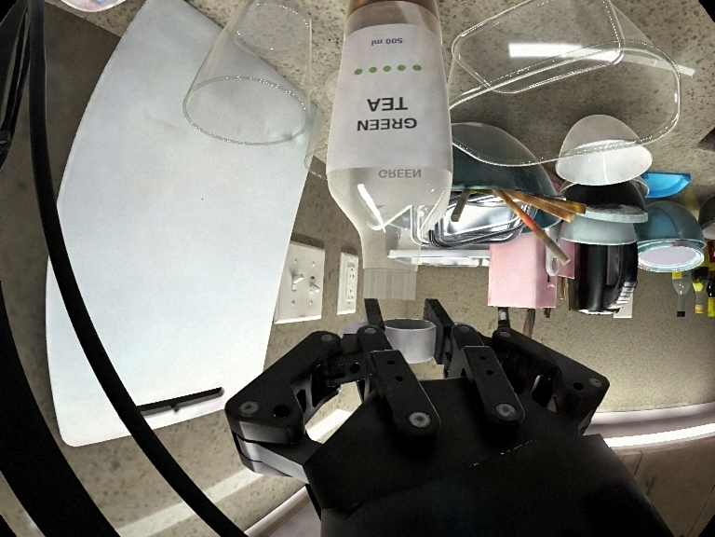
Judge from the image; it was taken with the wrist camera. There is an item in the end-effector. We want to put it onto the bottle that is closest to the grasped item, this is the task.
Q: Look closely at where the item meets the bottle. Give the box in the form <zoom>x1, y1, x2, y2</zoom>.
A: <zoom>350, 270, 480, 400</zoom>
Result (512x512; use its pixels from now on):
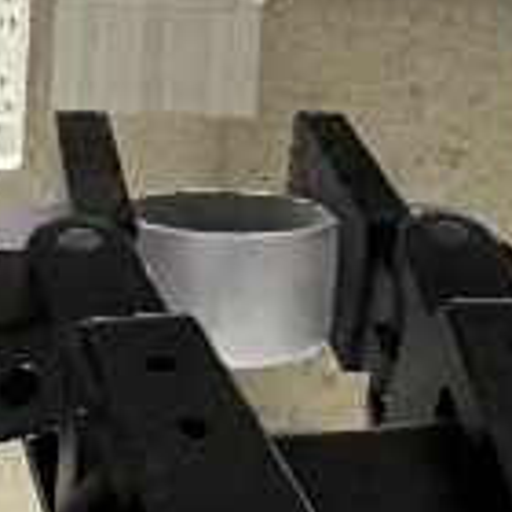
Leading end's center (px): [224, 211]
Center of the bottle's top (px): [151, 112]
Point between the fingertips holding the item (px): [195, 170]
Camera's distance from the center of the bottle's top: 14.3 cm
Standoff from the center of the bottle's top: 12.7 mm
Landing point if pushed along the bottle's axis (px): [230, 114]
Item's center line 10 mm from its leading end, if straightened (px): [218, 286]

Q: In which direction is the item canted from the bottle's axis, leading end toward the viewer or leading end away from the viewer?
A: Toward

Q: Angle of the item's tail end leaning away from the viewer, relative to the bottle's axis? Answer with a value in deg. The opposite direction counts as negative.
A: 5

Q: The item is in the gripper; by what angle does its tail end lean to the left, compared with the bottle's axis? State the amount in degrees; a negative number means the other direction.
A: -1
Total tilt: 5°
